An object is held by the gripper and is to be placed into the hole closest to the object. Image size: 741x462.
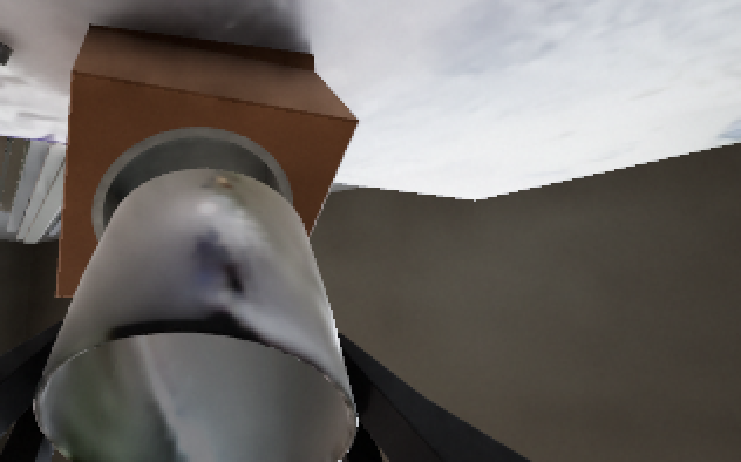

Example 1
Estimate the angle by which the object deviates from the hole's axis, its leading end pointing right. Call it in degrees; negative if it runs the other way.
9.3
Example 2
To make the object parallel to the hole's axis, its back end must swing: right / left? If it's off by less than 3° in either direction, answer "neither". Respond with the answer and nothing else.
right
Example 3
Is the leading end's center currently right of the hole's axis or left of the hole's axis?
right
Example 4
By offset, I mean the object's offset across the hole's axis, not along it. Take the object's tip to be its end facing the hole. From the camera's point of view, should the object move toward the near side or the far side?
Toward the far side.
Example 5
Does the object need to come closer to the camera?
No.
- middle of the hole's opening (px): x=196, y=218
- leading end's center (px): x=208, y=247
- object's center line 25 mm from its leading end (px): x=203, y=317
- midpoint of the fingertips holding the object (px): x=200, y=347
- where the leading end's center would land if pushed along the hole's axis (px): x=198, y=186
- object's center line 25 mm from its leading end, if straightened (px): x=219, y=314
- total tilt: 9.4°
